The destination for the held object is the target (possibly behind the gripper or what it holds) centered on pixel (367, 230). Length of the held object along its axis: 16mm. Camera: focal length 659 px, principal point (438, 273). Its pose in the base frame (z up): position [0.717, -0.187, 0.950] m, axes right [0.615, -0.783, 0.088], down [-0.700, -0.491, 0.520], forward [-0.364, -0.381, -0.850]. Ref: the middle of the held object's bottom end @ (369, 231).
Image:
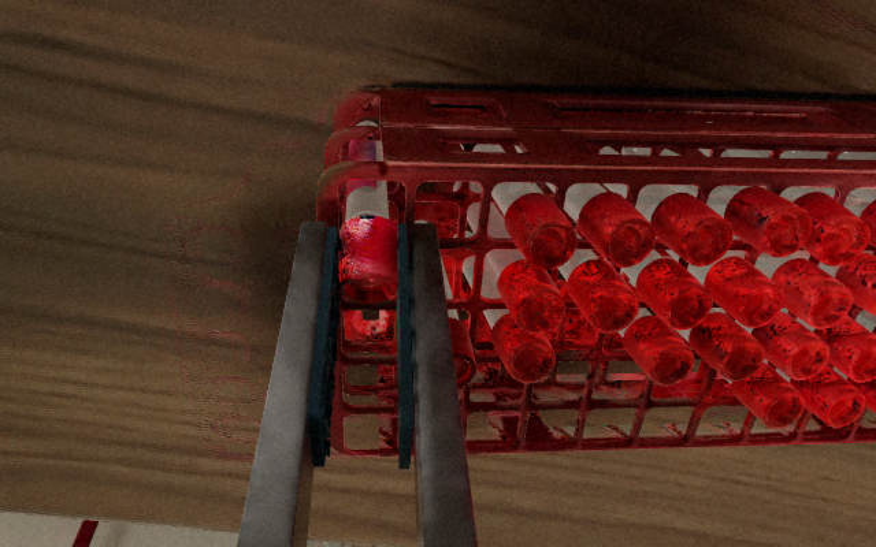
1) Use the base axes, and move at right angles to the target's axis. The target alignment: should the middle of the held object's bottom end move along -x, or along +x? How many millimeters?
2.2 mm -x
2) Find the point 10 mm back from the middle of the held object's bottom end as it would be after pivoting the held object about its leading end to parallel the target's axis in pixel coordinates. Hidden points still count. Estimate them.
(369, 251)
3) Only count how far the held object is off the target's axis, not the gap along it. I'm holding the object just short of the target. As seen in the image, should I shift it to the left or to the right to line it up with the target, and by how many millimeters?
To the left, 0.7 mm
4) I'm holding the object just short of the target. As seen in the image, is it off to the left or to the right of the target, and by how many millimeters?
To the right, 0.7 mm
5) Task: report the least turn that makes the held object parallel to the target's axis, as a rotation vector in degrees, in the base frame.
[-15, 24, 0]
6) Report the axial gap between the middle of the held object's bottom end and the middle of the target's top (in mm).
4.9
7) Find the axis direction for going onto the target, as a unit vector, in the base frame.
[0.00, 0.00, -1.00]
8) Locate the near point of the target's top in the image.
(367, 209)
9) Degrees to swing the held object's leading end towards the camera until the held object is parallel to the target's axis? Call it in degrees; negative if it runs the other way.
-28
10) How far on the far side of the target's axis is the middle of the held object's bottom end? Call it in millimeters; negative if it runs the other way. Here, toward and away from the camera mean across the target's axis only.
-2.2
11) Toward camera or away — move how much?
2.2 mm away from the camera.
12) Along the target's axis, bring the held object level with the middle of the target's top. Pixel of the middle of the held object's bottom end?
(369, 222)
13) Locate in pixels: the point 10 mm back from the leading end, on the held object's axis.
(369, 266)
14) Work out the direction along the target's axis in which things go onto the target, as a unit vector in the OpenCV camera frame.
[-0.09, -0.52, 0.85]
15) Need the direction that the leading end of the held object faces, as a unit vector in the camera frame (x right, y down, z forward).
[-0.04, -0.86, 0.51]
